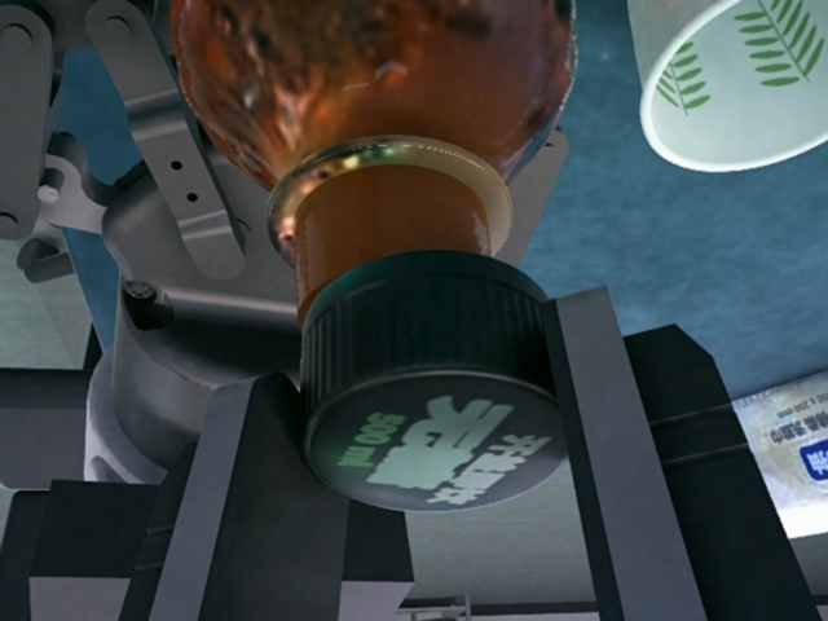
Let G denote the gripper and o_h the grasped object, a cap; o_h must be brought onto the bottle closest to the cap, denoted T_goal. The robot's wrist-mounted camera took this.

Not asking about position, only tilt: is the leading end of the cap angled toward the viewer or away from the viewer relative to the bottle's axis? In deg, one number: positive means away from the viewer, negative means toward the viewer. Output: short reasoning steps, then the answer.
If it were straight, the cap would be seen about 61° from end-on
It's seen about 51° from end-on
Its rear end leans 61 - 51 = 10° toward the viewer, so its leading end points away from the viewer
Answer: 10

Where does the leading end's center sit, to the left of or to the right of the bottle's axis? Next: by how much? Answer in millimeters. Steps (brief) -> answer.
Leading end at (430, 338), bottle at (398, 320)
Gap along the axis ≈ 3.0 mm
Pushed straight on, it lands at (428, 316)
Its miss has a component of 30.1 px to the right
Scale that way ≈ 8.04 px/mm
Offset = 30.1 / 8.04 = 3.7 mm
Answer: Right, 3.7 mm

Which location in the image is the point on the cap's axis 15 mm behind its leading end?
(436, 445)

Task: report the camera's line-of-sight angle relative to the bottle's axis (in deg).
60°
